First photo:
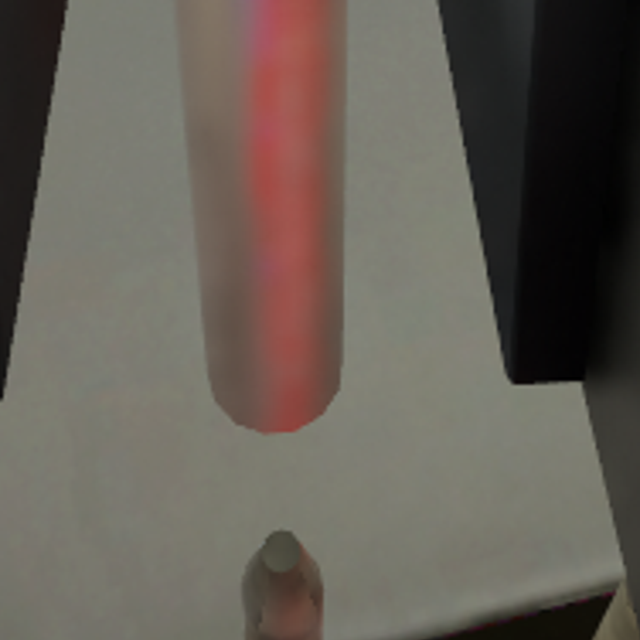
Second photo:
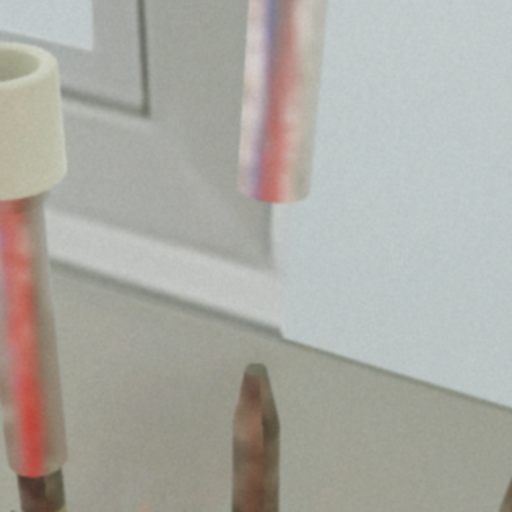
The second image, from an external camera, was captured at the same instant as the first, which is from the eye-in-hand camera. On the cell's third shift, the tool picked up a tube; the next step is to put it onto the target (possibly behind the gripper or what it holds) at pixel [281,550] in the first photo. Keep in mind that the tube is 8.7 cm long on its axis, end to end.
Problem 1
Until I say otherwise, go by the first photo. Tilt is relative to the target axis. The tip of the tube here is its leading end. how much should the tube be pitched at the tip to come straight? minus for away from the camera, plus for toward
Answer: -6°

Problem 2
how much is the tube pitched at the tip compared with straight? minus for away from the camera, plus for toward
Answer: +6°

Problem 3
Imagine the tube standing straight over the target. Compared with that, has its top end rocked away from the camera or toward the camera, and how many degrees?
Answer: Away from the camera, 6 degrees.

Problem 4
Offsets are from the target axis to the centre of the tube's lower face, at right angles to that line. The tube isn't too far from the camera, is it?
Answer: Yes, it is.

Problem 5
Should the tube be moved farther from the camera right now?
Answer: No
